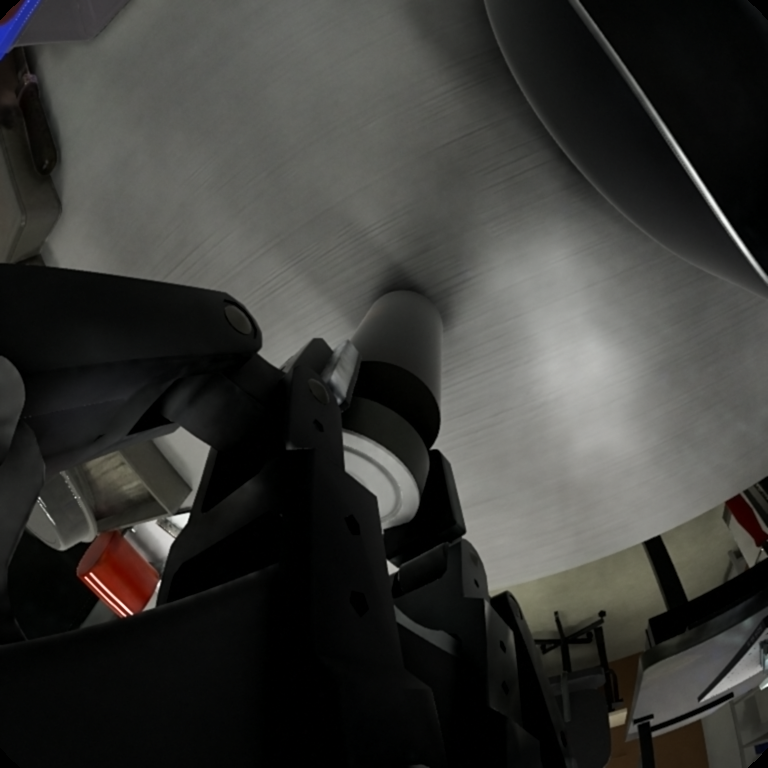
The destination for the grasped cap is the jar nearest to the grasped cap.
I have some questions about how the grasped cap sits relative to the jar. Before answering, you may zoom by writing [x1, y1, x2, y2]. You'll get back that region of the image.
[270, 220, 540, 490]
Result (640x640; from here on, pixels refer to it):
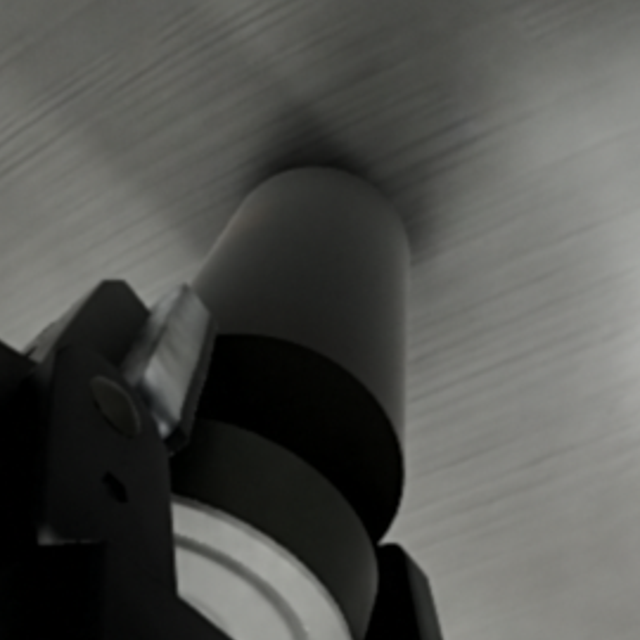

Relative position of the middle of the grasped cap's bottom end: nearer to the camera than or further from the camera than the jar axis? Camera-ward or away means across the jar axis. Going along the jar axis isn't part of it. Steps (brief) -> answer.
Leading end at (208, 554), jar at (249, 474)
Gap along the axis ≈ 15.0 mm
Pushed straight on, it lands at (232, 484)
Its miss has a component of 15.1 px further from the camera
Scale that way ≈ 6.16 px/mm
Offset = 15.1 / 6.16 = 2.5 mm
=> further

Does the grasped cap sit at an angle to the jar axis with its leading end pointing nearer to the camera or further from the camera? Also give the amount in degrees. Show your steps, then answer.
If it were straight, the grasped cap would be seen about 41° from end-on
It's seen about 49° from end-on
Its tail end leans 49 - 41 = 8° further from the camera, so its leading end points nearer to the camera
=> nearer, 8°

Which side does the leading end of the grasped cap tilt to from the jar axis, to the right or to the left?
right
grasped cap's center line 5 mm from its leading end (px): (194, 583)
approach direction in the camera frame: [0.15, -0.46, 0.87]
